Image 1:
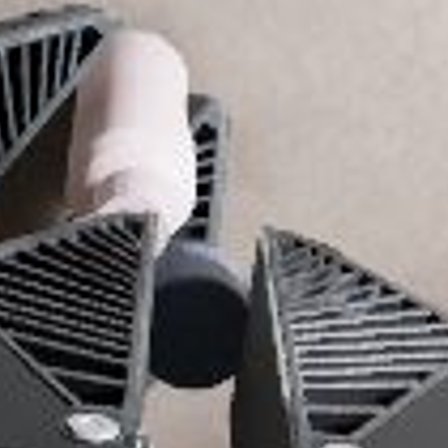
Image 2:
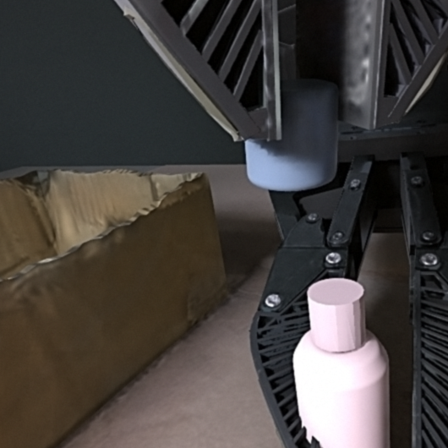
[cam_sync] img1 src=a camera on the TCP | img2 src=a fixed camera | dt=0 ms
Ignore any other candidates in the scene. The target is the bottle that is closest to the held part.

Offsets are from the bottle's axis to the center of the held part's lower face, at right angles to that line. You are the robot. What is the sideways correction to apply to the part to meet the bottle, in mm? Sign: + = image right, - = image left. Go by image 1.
-8.6 mm
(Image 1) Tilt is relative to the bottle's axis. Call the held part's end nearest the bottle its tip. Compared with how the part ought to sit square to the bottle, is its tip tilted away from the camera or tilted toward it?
Away from the camera
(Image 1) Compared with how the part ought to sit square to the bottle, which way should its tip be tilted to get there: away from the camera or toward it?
Toward it
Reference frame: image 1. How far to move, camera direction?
1.9 mm away from the camera.
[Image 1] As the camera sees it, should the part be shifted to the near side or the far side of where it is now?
the far side
